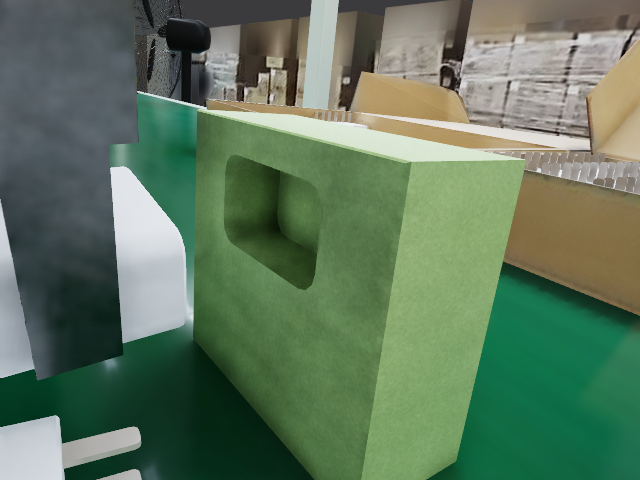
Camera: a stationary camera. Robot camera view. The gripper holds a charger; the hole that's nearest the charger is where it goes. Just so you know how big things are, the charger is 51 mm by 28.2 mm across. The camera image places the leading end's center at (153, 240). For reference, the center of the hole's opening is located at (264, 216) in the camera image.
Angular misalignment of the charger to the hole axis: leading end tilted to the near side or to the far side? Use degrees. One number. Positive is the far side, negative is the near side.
-3
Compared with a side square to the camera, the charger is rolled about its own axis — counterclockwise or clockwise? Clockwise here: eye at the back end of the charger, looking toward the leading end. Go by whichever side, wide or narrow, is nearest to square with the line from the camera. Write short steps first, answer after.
Across its leading end, its midline runs from (151, 192) to (155, 283)
Square to the camera, that would run from (143, 189) to (163, 290)
So it's rolled about 30° clockwise
Answer: clockwise
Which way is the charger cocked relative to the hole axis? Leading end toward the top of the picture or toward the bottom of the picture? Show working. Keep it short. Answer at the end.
Leading end at (153, 240)
30 mm back along its center line: (25, 263)
If it were straight, that would be at (24, 254)
The difference has a component of 9.0 px toward the bottom of the picture
At about 4.24 px/mm, that's 9.0 / 4.24 = 2.1 mm
Its back end leans asin(2.1 / 30) = 4° that way, so its leading end points toward the top of the picture
Answer: up
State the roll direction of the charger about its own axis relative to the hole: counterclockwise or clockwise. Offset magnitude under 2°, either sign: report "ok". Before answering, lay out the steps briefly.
Across its leading end, its midline runs from (151, 192) to (155, 283)
Matched to the hole, that would run from (148, 190) to (158, 287)
So it's rolled about 9° clockwise
Answer: clockwise
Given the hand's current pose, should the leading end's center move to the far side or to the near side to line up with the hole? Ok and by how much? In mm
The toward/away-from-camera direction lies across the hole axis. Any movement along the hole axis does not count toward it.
12.6 mm to the near side
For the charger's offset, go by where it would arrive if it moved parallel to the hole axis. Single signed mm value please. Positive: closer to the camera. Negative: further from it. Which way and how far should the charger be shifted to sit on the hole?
12.6
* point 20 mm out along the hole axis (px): (197, 222)
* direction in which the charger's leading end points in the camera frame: [0.82, -0.18, 0.55]
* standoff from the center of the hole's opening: 28.0 mm
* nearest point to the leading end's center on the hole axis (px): (167, 225)
